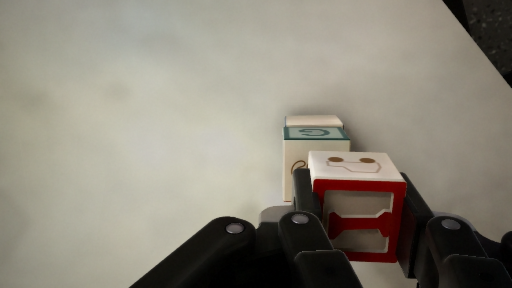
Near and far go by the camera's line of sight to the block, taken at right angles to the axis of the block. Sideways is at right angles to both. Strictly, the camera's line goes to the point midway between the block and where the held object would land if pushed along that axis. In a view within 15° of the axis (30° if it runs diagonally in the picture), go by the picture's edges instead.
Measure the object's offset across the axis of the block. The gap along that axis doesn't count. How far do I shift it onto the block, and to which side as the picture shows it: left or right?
9.0 mm to the left

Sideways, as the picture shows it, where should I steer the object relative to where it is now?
Further left

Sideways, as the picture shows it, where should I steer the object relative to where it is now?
Further left

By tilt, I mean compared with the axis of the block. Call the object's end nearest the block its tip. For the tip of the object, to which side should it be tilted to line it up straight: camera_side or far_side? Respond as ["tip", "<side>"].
["tip", "far_side"]

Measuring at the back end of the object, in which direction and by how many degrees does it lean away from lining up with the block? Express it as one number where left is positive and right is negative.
+2°

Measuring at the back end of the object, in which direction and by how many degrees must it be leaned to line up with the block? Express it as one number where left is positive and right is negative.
-2°

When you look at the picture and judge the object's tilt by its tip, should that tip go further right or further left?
The tip should go further left.
